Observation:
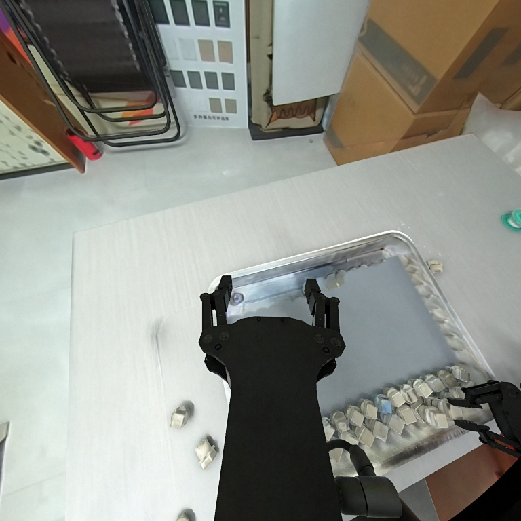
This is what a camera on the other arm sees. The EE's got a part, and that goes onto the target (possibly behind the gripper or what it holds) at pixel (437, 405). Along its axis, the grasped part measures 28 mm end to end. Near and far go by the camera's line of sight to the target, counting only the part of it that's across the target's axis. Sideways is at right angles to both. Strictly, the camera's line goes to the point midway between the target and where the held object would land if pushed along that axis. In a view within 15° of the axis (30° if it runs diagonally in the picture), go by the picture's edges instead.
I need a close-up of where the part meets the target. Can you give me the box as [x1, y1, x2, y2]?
[390, 360, 490, 460]
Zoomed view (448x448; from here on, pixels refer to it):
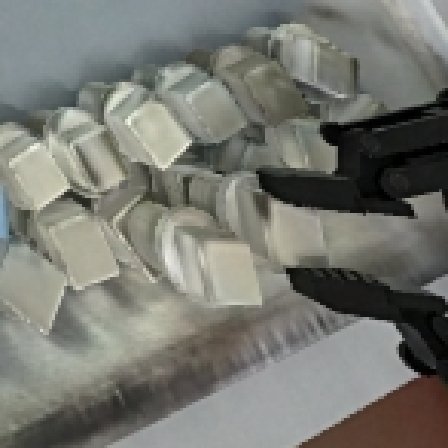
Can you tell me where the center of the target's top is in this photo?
[212, 202]
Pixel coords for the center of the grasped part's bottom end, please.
[214, 203]
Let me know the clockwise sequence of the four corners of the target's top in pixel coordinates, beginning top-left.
[178, 173], [225, 170], [246, 231], [198, 235]
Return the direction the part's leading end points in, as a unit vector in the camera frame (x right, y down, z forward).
[-0.03, 0.39, 0.92]
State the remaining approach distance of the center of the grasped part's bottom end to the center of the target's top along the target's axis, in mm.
3.5 mm
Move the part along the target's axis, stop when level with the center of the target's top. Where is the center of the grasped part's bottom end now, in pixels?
[205, 199]
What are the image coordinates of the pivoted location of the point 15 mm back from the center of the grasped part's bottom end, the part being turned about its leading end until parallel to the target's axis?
[256, 220]
